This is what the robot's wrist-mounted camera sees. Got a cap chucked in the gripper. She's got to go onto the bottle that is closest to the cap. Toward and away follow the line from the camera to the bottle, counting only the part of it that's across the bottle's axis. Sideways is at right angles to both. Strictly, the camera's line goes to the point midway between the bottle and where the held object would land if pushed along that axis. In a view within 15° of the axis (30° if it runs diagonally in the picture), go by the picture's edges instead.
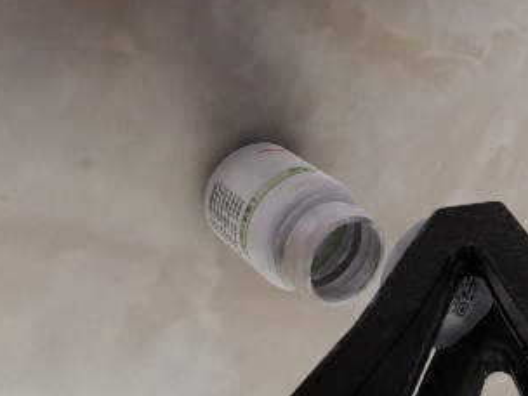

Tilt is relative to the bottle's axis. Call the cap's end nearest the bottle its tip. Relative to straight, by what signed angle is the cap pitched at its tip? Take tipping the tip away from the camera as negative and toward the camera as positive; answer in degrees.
+4°
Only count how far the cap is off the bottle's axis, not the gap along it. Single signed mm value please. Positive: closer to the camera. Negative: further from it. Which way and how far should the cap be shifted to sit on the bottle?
3
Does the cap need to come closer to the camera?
Yes.
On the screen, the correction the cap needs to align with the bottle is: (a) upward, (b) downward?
(b) downward
